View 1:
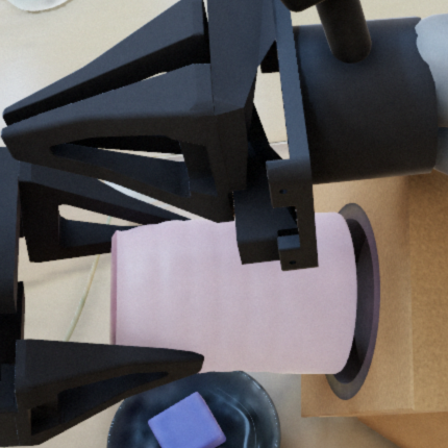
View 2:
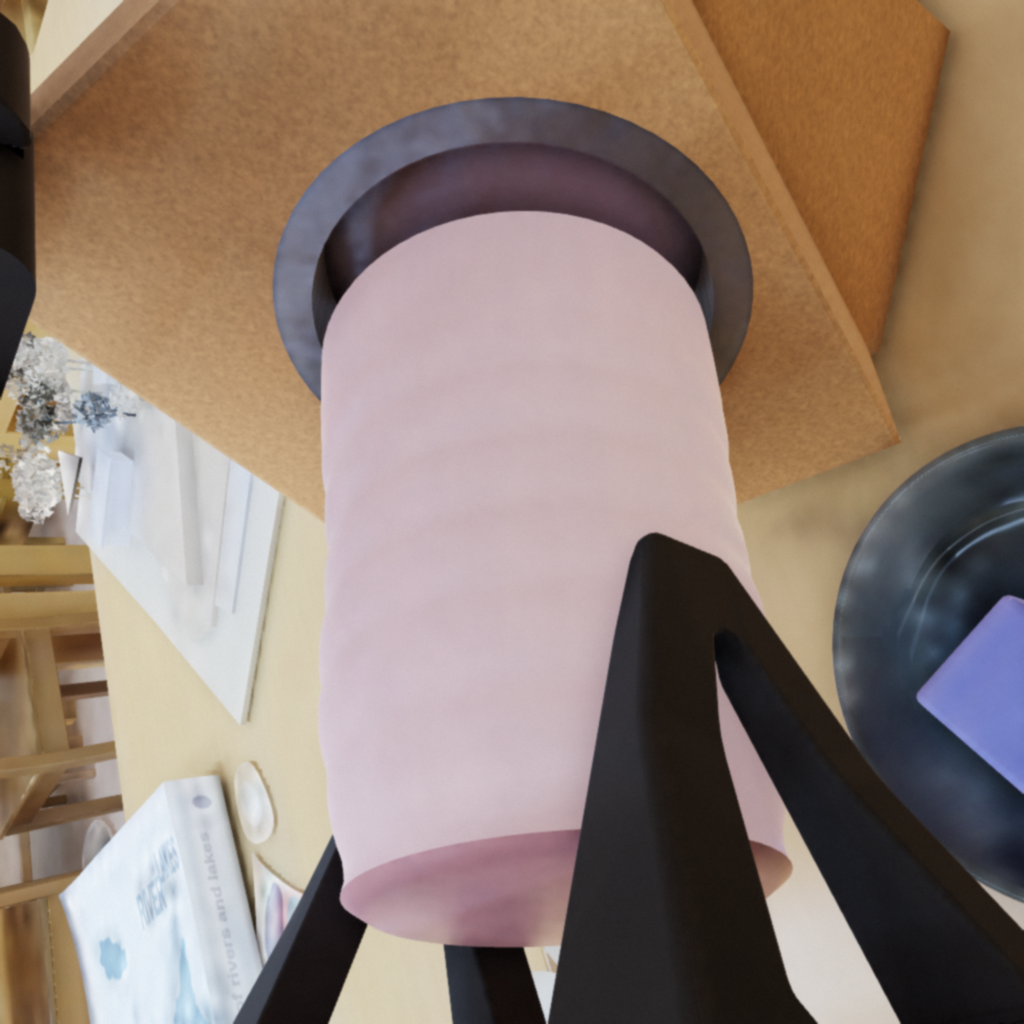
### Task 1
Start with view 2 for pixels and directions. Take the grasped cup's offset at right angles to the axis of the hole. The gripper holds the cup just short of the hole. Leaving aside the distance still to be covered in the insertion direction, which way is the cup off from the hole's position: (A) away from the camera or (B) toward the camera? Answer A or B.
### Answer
A

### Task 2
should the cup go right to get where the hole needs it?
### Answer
no

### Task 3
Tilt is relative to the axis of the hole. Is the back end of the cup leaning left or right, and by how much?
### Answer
Right, 3.1°

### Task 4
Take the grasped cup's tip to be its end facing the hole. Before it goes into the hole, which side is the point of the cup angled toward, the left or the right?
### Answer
It's angled toward the left.

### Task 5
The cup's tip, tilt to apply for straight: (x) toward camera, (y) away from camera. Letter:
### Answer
y
